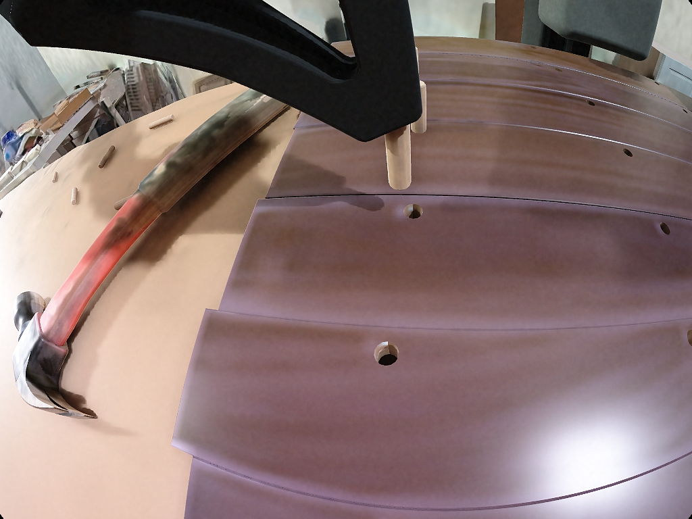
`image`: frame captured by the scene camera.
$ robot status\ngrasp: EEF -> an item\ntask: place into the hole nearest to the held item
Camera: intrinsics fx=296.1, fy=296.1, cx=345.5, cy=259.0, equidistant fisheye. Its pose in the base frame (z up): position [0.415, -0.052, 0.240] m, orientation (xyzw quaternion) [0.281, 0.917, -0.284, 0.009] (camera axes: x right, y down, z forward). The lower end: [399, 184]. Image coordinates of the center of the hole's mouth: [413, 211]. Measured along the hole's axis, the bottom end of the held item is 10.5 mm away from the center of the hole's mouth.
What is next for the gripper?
Swing the item's back end 4° closer to the camera, pivoting on its lower end. Move the item 3.4 mm right. Then slide it straight in.

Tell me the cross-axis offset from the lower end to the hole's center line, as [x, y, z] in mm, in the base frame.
[-2.6, 2.2, 0.0]

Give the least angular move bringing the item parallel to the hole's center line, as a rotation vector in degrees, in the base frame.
[-3, 3, 0]

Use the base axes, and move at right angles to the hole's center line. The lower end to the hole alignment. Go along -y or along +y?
+y

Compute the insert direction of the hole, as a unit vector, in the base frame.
[0.00, 0.00, -1.00]

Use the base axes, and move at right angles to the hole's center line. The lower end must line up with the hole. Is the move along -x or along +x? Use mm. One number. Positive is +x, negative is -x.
-2.6

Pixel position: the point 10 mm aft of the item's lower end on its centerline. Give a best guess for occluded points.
[398, 151]

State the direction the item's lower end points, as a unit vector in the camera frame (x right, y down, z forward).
[0.16, 0.57, 0.80]

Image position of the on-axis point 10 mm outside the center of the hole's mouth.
[413, 185]

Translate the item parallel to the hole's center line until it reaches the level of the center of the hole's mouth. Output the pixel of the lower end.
[401, 210]

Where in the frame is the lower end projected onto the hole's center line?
[413, 184]
